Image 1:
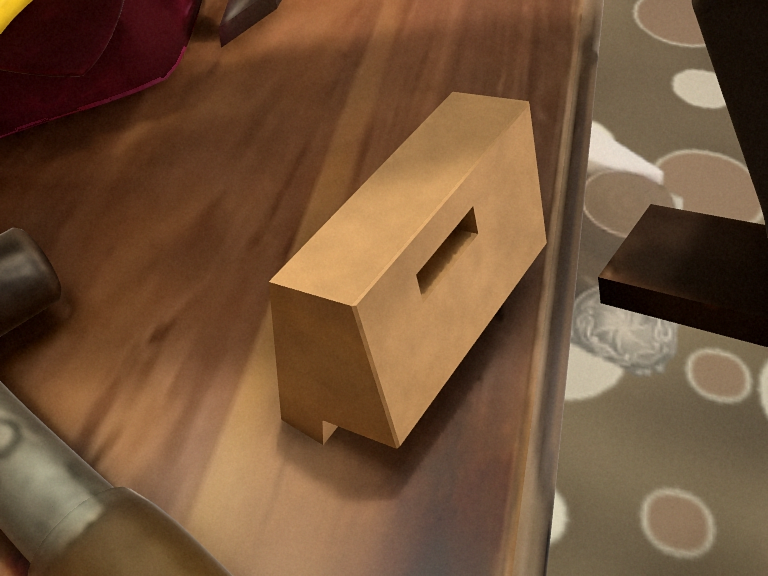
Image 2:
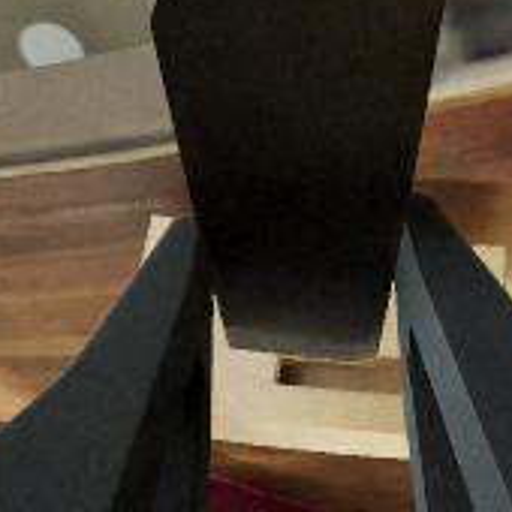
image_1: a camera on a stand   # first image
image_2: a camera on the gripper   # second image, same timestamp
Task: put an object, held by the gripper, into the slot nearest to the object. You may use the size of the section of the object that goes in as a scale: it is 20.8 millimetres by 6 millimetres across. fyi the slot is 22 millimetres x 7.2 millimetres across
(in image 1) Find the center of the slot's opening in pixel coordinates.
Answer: (448, 253)
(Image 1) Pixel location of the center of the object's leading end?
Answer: (624, 252)
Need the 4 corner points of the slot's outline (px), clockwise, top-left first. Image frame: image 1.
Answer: (473, 205), (478, 234), (423, 303), (416, 274)
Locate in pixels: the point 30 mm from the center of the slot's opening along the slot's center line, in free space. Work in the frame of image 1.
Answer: (593, 287)
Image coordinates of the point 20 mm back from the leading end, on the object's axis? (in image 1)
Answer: (742, 278)
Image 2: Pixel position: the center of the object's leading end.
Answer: (304, 338)
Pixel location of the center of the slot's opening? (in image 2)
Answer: (338, 371)
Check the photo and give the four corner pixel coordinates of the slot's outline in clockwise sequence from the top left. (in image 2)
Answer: (278, 346), (403, 357), (400, 395), (272, 383)
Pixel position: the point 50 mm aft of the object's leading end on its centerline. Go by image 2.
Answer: (302, 181)
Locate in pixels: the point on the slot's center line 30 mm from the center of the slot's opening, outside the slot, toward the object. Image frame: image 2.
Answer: (338, 313)
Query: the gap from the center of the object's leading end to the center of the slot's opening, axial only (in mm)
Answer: 34.2 mm
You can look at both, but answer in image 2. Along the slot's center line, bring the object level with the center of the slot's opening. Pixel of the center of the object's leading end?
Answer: (309, 400)
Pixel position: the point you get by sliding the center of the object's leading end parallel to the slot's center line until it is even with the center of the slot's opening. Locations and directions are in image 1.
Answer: (454, 216)
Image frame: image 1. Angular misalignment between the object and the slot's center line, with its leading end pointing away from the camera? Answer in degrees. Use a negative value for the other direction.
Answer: 1
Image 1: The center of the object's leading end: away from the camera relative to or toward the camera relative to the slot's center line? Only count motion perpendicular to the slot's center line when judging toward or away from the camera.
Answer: Toward
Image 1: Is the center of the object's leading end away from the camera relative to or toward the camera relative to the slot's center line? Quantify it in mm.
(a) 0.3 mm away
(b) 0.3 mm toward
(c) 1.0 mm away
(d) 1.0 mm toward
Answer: d
